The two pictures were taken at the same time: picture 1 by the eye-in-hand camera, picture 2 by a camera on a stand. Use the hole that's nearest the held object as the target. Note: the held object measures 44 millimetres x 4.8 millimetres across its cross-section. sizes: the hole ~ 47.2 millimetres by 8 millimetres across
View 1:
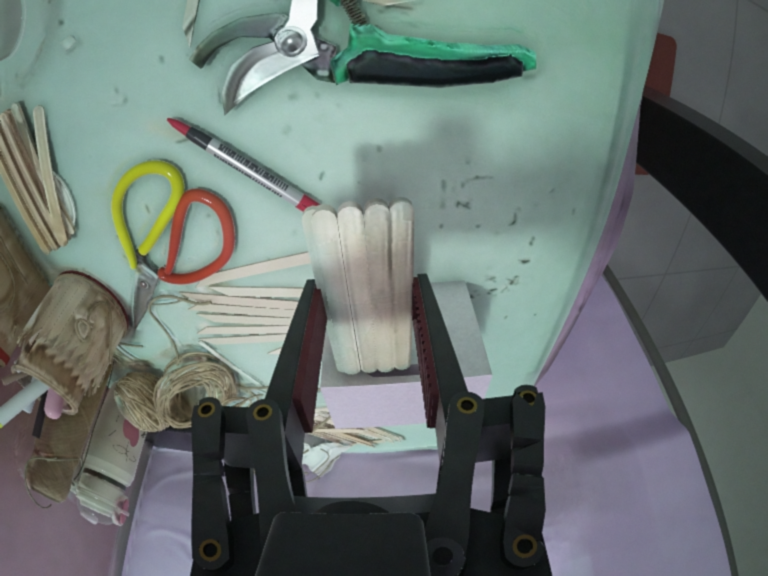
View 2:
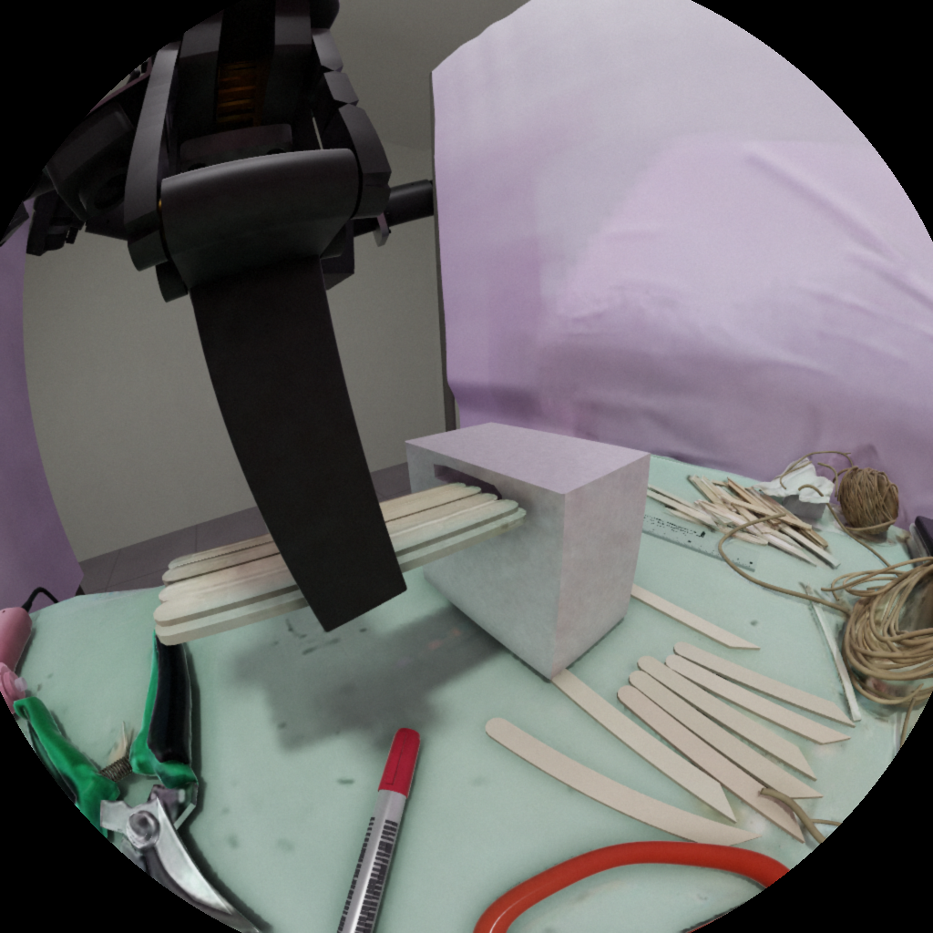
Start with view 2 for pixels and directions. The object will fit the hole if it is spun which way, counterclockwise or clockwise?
clockwise
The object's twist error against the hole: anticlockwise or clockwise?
The twist error is anticlockwise.
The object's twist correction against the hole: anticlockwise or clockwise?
The twist correction is clockwise.
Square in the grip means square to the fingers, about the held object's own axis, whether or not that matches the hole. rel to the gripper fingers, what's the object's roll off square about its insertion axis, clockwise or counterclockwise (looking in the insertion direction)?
counterclockwise
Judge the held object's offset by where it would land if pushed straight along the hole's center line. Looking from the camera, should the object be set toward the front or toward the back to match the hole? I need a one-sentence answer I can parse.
It should be set toward the back.
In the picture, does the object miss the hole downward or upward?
It misses downward in the picture.
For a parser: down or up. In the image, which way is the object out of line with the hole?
down
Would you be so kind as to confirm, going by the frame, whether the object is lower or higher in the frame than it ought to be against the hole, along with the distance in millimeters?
Lower, 9.0 mm
